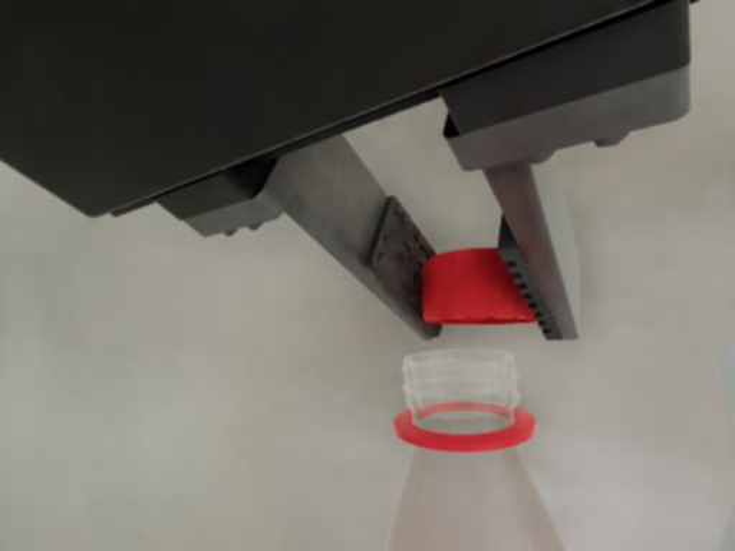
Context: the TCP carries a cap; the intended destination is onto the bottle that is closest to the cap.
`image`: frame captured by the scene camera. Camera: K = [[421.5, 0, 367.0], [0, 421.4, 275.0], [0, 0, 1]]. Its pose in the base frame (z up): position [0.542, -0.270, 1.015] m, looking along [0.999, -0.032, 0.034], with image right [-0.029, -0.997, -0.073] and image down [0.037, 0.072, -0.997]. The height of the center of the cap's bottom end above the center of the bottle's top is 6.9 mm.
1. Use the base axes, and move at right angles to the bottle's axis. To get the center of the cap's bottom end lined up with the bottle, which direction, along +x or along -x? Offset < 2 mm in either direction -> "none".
-x
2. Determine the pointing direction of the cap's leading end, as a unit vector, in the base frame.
[-0.14, 0.09, -0.99]
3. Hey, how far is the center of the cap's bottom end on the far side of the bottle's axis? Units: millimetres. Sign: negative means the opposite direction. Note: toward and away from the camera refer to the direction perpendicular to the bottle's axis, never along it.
12
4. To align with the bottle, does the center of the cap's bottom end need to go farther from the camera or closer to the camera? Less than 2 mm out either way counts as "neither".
closer
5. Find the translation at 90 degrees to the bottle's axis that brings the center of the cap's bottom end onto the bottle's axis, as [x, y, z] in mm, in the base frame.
[-10.1, 9.6, 0.0]
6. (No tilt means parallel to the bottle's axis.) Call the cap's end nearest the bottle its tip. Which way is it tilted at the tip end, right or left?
left
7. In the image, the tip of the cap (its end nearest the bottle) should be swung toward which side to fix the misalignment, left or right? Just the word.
right
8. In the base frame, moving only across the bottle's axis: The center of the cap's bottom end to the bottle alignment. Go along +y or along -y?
+y
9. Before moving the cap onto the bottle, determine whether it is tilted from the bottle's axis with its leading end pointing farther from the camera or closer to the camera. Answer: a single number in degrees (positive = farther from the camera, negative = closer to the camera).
-8.8
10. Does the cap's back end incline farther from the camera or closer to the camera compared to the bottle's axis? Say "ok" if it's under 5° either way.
farther
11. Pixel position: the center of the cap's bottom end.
[482, 321]
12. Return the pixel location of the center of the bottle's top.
[457, 356]
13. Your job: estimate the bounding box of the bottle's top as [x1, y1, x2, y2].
[403, 348, 514, 367]
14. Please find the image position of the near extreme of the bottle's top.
[456, 367]
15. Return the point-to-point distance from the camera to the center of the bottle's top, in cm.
10.2 cm
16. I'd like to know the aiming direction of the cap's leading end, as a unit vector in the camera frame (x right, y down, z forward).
[-0.01, 0.98, -0.17]
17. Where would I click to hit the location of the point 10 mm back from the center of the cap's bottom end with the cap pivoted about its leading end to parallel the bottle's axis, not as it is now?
[479, 282]
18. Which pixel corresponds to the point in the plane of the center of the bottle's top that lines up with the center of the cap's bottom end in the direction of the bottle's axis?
[484, 347]
